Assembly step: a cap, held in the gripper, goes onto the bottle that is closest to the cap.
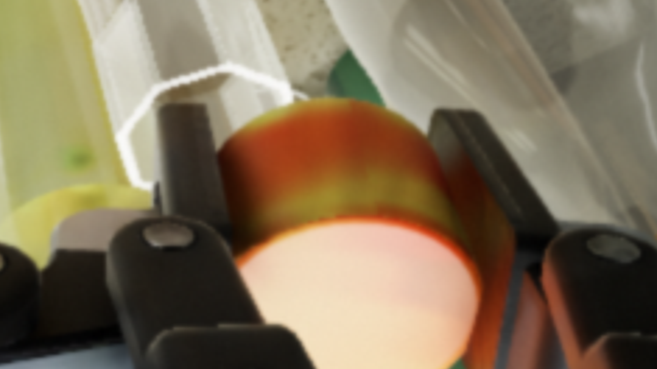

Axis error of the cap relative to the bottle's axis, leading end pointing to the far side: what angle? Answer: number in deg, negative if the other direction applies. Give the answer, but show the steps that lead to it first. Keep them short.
Leading end at [320, 189]
20 mm back along its center line: [342, 302]
If it were straight, that would be at [371, 313]
The difference has a component of 16.6 px to the near side
At about 4.99 px/mm, that's 16.6 / 4.99 = 3.3 mm
Its rear end leans asin(3.3 / 20) = 9° that way, so its leading end points to the far side
So: 9

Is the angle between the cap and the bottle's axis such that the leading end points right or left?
right

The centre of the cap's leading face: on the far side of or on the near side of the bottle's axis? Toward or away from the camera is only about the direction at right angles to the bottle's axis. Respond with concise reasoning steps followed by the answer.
Leading end at [320, 189], bottle at [208, 135]
Gap along the axis ≈ 11.4 mm
Pushed straight on, it lands at [295, 129]
Its miss has a component of 23.4 px to the far side
Scale that way ≈ 5.1 px/mm
Offset = 23.4 / 5.1 = 4.6 mm
So: far side

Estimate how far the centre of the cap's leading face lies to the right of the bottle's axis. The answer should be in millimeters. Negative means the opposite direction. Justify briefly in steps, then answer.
Leading end at [320, 189], bottle at [208, 135]
Gap along the axis ≈ 11.4 mm
Pushed straight on, it lands at [295, 129]
Its miss has a component of 83.9 px right
Scale that way ≈ 7.49 px/mm
Offset = 83.9 / 7.49 = 11.2 mm
So: 11.2
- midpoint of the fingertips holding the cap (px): [311, 170]
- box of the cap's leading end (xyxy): [201, 93, 441, 276]
